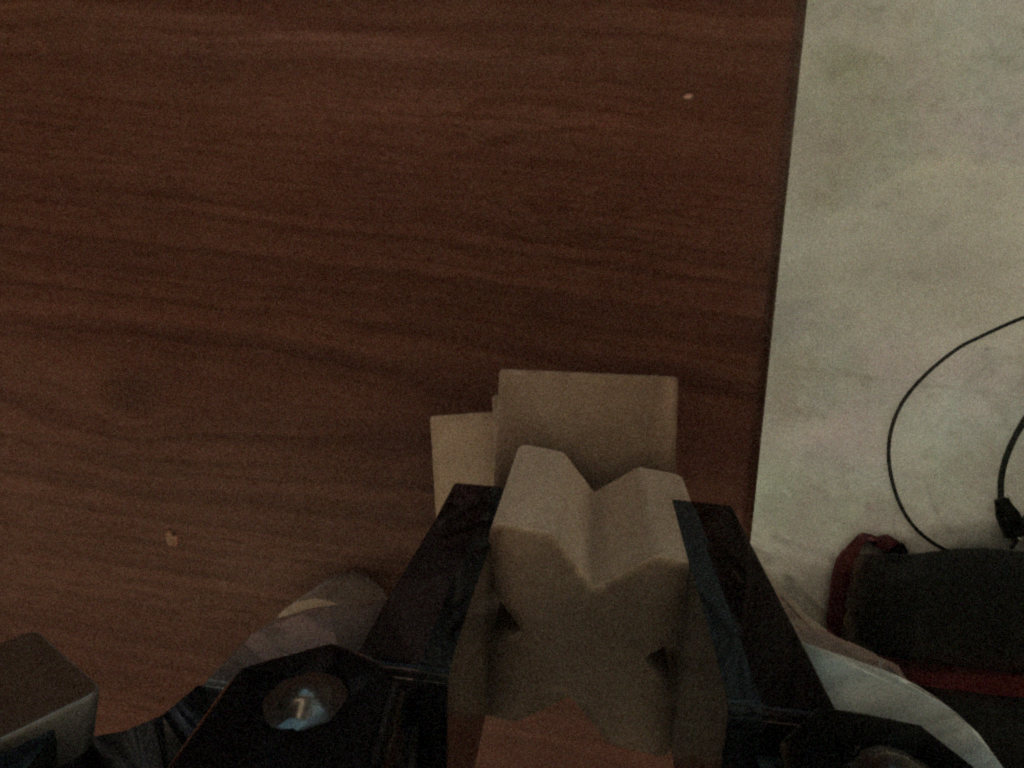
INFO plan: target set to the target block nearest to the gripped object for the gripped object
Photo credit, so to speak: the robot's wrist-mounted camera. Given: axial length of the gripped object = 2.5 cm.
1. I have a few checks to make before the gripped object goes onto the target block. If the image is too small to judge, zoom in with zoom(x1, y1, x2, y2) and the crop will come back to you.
zoom(380, 238, 910, 768)
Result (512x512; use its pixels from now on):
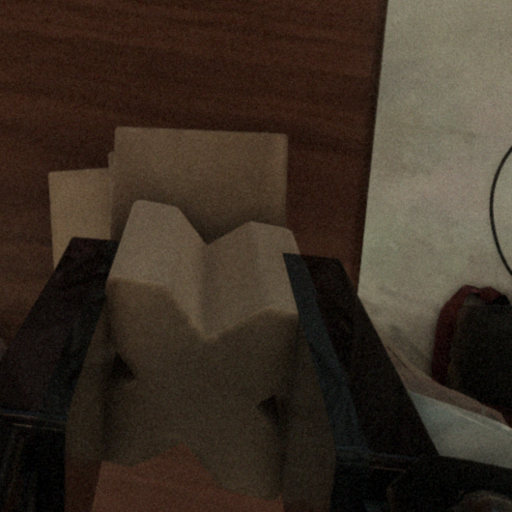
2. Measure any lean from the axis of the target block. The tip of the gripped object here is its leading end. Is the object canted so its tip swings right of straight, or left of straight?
Right
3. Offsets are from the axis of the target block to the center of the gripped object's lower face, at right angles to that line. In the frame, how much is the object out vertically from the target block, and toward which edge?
10.0 mm, toward the bottom edge
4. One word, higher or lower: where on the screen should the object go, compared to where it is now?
higher
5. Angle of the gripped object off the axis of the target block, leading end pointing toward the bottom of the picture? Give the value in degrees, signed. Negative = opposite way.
-17
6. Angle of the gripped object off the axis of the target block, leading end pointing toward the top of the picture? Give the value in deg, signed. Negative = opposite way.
17
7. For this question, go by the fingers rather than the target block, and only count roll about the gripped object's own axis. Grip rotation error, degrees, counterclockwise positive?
-7°
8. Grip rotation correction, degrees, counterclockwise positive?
+7°
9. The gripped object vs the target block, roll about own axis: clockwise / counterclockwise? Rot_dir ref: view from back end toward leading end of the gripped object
Clockwise
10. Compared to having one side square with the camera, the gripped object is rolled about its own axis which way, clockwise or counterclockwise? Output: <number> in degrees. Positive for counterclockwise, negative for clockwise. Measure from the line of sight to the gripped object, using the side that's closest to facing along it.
-9
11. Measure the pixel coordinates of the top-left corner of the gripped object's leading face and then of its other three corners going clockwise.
(134, 197), (294, 228), (258, 370), (110, 337)
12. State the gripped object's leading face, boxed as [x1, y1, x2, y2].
[110, 197, 294, 370]
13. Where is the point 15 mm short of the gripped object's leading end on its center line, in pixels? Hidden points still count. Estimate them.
(196, 341)
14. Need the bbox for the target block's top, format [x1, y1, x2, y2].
[105, 125, 290, 309]
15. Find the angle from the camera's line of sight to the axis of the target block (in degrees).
5
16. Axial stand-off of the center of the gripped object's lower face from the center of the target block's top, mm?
Unclear when looking along the axis: about 6 to 17 mm. A look from the side would help.
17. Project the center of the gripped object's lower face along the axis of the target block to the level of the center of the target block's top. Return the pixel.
(195, 276)
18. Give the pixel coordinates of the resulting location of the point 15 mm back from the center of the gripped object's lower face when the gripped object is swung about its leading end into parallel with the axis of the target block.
(204, 308)
